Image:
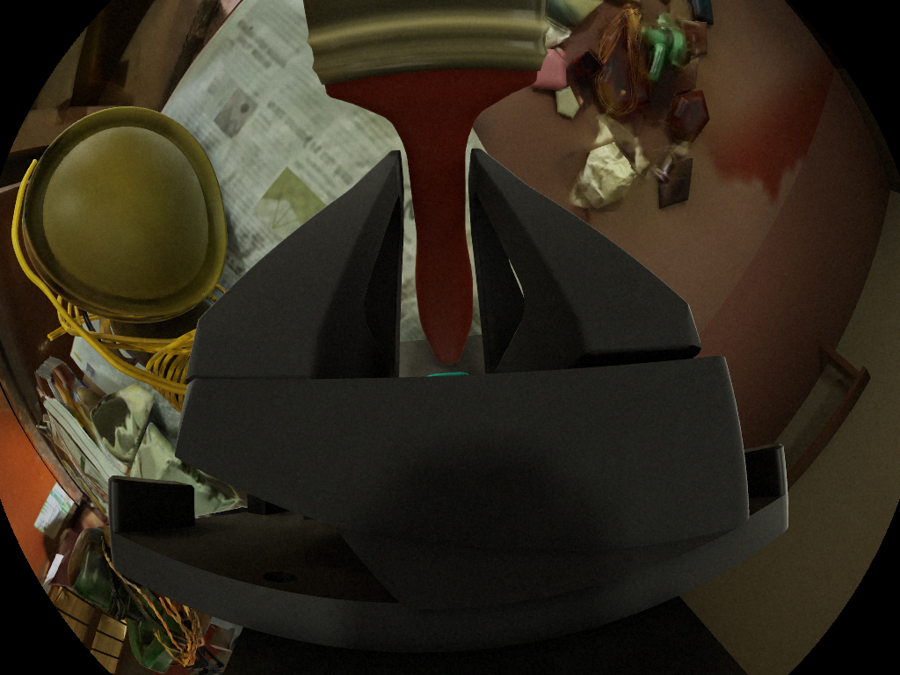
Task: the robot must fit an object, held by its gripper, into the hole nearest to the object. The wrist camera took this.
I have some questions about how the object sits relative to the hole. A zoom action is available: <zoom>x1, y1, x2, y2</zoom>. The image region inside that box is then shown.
<zoom>360, 220, 570, 430</zoom>
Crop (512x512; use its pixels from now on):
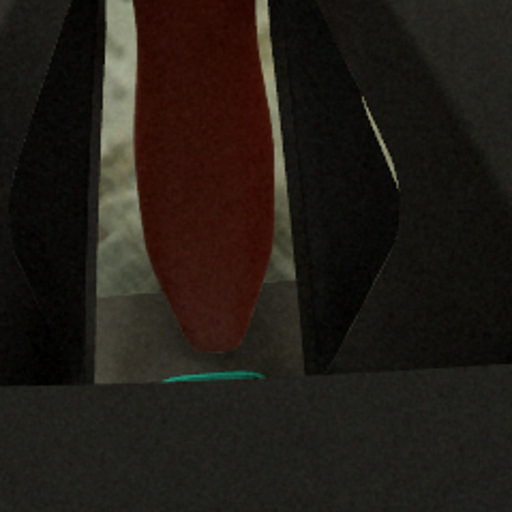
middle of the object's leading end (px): (216, 347)
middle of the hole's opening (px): (210, 397)
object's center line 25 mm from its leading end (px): (212, 283)
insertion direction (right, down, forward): [0.04, 0.67, 0.74]
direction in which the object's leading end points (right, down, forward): [0.03, 0.56, 0.83]
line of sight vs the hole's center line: 34 degrees
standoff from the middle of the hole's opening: 3 mm
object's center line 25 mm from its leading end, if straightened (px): (210, 269)
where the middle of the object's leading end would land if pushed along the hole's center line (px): (216, 355)
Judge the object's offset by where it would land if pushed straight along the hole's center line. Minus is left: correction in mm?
-2 mm
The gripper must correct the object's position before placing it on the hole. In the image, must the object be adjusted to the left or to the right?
To the left
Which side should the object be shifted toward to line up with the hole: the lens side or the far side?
the lens side
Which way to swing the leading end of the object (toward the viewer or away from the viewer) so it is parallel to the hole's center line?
toward
